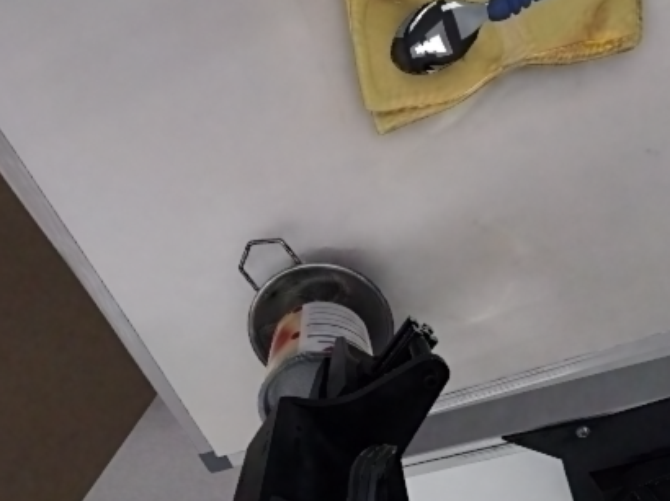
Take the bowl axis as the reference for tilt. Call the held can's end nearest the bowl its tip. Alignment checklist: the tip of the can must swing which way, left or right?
right
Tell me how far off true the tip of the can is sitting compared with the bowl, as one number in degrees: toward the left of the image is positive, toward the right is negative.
4°
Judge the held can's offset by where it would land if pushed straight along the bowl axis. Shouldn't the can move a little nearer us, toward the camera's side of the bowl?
Yes
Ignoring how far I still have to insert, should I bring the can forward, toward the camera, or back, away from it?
I should bring it forward.
